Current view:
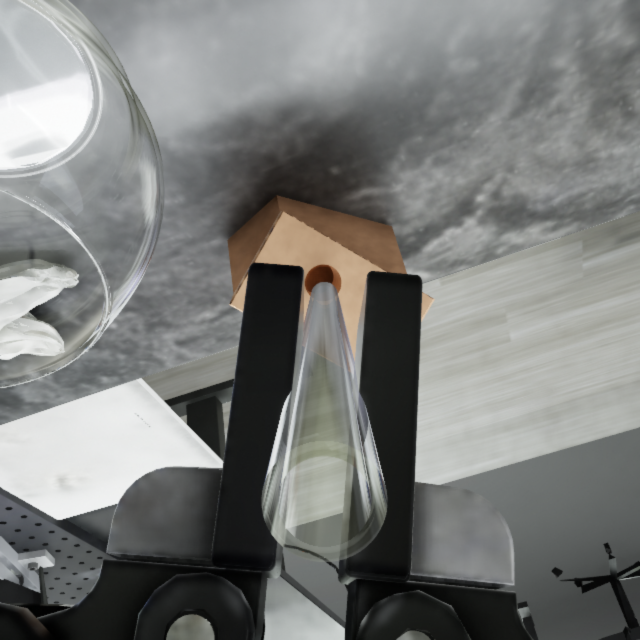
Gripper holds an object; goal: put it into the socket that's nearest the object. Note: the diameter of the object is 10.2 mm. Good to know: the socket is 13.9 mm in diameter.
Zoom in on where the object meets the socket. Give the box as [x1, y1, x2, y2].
[270, 250, 370, 350]
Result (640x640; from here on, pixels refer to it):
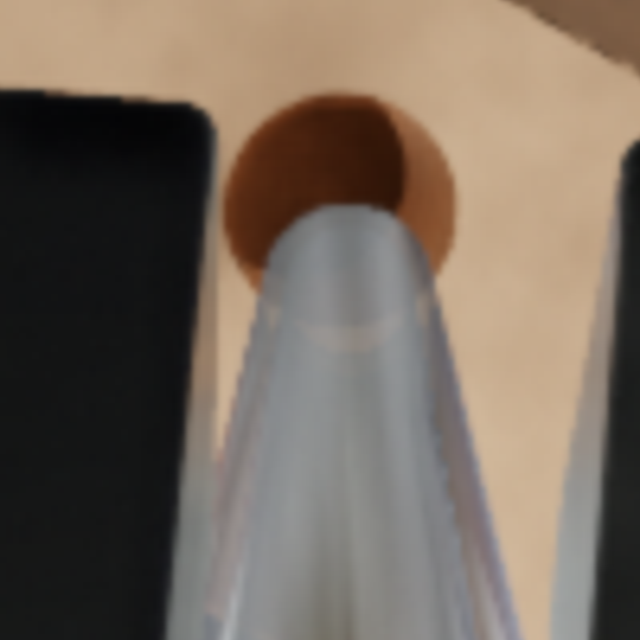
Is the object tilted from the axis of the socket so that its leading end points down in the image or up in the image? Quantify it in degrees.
Down, 1°
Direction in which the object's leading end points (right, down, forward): [0.01, -0.12, 0.99]
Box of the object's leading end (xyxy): [262, 203, 433, 374]
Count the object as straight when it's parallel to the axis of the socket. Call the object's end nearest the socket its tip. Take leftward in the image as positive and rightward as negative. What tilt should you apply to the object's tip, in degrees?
5°
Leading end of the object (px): (348, 289)
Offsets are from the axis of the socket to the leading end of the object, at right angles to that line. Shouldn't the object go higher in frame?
Yes
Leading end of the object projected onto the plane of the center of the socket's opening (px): (347, 288)
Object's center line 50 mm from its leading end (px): (348, 372)
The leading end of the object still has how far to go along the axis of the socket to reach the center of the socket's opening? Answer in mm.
Unclear from nearly end-on: probably 0 to 16 mm. A side view would help.
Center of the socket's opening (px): (340, 210)
